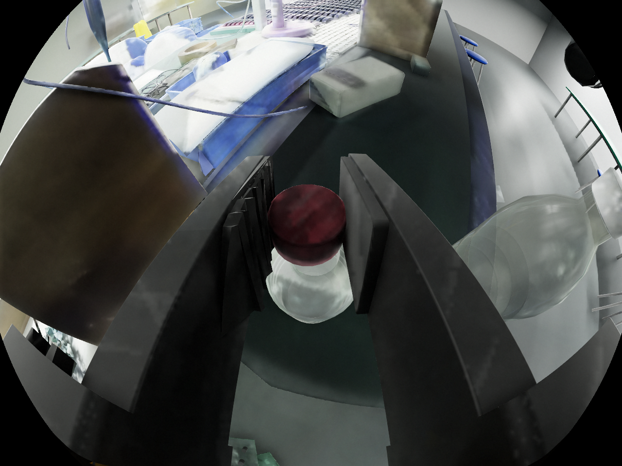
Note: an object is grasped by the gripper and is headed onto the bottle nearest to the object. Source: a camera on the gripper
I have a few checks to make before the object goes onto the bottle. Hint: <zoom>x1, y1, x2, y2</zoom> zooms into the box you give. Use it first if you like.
<zoom>230, 160, 370, 300</zoom>
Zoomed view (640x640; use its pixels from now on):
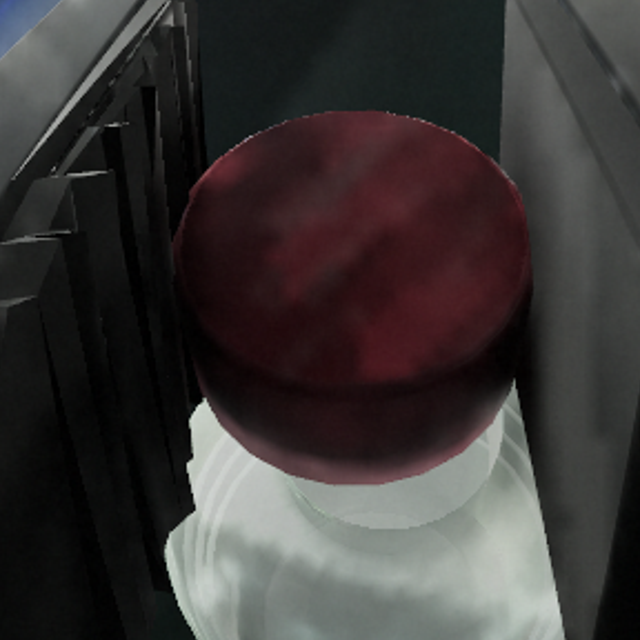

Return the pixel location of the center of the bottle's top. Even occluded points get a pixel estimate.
(388, 416)

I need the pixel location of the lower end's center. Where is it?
(356, 344)

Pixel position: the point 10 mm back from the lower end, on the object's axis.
(354, 268)

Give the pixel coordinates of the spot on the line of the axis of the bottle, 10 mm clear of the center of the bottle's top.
(390, 377)

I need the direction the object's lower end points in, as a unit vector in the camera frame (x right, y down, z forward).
[0.00, 0.54, 0.84]

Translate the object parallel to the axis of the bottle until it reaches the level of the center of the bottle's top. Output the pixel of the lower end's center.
(358, 421)

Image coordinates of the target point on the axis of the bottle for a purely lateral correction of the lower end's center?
(392, 338)

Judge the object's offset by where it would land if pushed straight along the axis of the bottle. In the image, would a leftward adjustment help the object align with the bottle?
No

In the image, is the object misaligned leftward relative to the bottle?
Yes

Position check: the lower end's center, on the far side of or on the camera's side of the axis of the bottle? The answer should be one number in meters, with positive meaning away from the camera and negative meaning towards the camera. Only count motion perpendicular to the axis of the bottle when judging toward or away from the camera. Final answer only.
-0.0005

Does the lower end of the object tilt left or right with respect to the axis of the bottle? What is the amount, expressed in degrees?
0°

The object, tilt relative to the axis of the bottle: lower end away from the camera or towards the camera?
towards

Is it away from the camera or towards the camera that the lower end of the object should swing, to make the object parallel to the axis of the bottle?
away

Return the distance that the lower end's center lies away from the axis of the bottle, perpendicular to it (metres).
0.0029 m
